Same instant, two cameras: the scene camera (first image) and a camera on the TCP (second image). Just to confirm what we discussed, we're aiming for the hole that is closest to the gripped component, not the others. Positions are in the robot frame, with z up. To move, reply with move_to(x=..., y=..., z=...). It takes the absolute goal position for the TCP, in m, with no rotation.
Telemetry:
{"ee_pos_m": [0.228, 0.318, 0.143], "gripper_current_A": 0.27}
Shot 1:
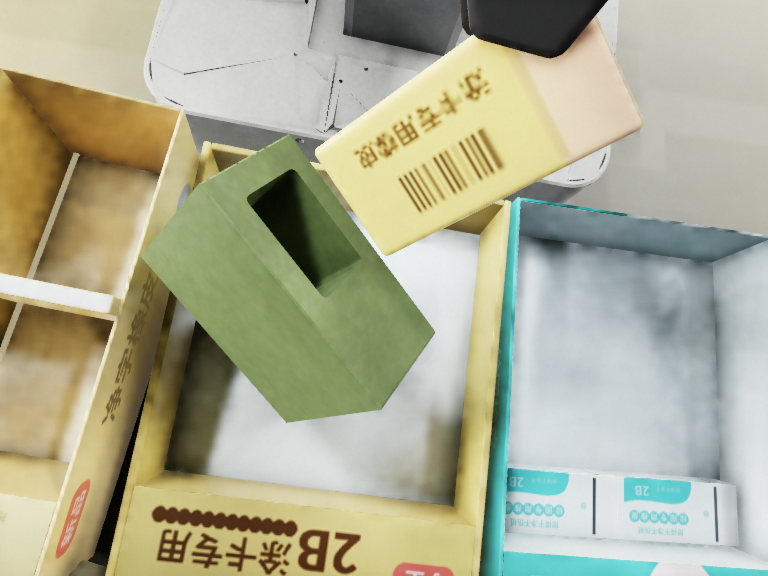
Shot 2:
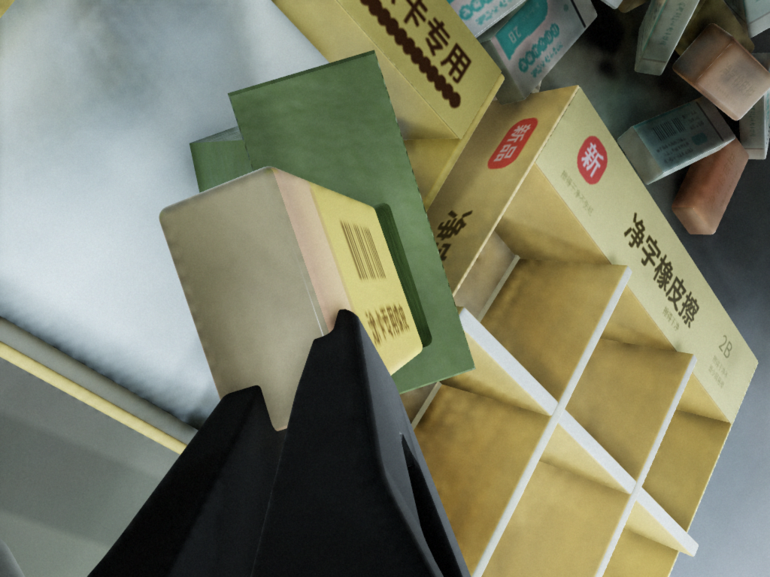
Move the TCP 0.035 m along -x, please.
move_to(x=0.193, y=0.318, z=0.143)
